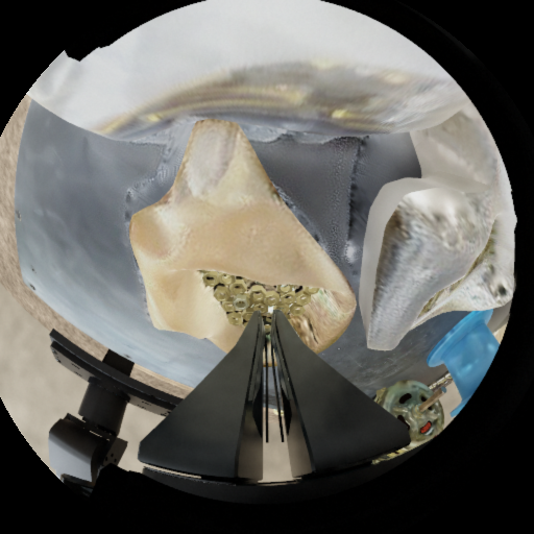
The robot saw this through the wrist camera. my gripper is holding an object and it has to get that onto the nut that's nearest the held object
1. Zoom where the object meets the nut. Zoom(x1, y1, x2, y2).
zoom(230, 250, 340, 360)
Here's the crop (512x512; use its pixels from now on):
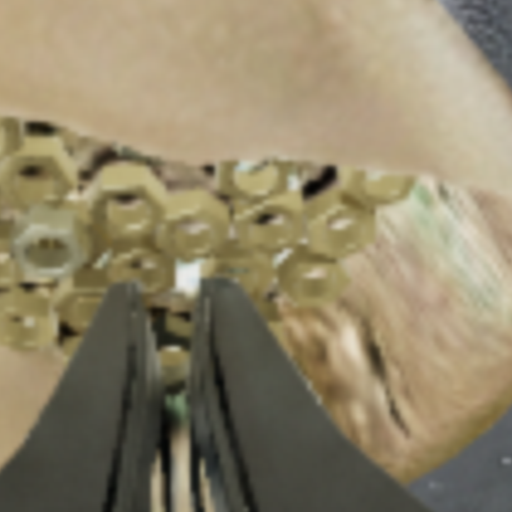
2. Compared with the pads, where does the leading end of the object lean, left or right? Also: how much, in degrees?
Hard to tell from this view: probably between 18° left and 15° right. A closer look or another angle would help.
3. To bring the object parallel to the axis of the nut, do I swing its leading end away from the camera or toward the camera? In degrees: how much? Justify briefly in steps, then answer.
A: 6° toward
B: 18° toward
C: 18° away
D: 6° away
Leading end at (169, 346)
10 mm back along its center line: (172, 398)
If it were straight, that would be at (172, 419)
The difference has a component of 17.4 px toward the camera
At about 5.67 px/mm, that's 17.4 / 5.67 = 3.1 mm
Its tail end leans asin(3.1 / 10) = 18° that way, so its leading end points away from the camera
Answer: B
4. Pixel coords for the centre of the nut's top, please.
(143, 276)
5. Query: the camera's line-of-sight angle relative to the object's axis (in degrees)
32°
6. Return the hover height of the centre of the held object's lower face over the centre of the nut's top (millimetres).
10.9 mm
